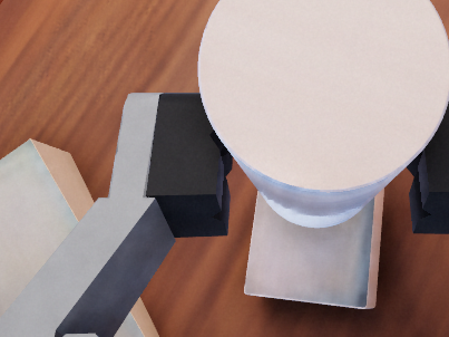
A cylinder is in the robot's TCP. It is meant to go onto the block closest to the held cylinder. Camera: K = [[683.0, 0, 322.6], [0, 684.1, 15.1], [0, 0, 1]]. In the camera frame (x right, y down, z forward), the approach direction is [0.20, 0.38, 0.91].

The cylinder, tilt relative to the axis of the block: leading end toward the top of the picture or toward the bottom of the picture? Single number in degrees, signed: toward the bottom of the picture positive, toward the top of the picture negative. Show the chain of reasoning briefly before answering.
Leading end at (317, 162)
50 mm back along its center line: (320, 123)
If it were straight, that would be at (257, 109)
The difference has a component of 14.8 px toward the bottom of the picture
At about 5.76 px/mm, that's 14.8 / 5.76 = 2.6 mm
Its back end leans asin(2.6 / 50) = 3° that way, so its leading end points toward the top of the picture
Answer: -3
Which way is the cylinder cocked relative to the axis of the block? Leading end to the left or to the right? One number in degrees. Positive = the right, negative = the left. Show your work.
Leading end at (317, 162)
50 mm back along its center line: (320, 123)
If it were straight, that would be at (257, 109)
The difference has a component of 61.7 px to the right
At about 5.7 px/mm, that's 61.7 / 5.7 = 10.8 mm
Its back end leans asin(10.8 / 50) = 12° that way, so its leading end points to the left
Answer: -12
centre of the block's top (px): (318, 167)
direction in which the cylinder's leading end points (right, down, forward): [-0.02, 0.34, 0.94]
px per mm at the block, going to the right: 4.0
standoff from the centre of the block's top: 3.7 mm
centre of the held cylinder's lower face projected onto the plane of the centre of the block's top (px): (320, 165)
